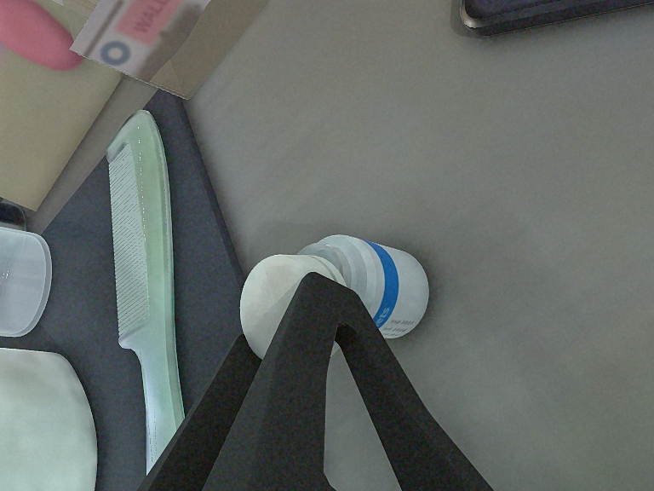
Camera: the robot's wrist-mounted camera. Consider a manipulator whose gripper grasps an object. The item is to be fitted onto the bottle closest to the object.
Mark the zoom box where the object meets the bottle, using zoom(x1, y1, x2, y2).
zoom(260, 210, 490, 440)
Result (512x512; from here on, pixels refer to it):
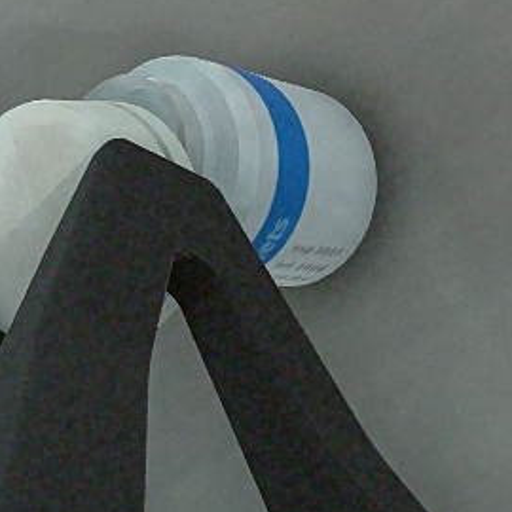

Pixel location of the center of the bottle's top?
[120, 156]

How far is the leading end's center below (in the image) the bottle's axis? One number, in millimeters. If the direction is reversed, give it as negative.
+8

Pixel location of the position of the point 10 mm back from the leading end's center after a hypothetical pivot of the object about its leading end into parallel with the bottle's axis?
[48, 212]

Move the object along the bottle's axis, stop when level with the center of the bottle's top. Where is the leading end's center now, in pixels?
[160, 226]

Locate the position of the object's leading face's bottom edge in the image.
[99, 339]

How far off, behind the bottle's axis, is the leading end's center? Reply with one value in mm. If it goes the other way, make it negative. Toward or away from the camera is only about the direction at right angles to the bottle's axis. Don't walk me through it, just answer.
-8

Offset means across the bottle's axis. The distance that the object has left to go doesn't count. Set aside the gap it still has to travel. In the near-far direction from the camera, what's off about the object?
It's too near the camera.

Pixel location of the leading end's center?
[109, 220]

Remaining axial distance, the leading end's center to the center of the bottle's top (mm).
9 mm

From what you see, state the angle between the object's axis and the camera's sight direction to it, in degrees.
42

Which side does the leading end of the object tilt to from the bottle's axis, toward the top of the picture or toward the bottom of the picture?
Up

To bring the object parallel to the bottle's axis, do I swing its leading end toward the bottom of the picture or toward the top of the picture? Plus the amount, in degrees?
6 degrees down

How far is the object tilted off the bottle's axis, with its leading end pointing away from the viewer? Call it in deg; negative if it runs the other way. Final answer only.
0

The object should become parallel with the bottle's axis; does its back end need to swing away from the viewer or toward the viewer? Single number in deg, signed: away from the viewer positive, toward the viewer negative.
0
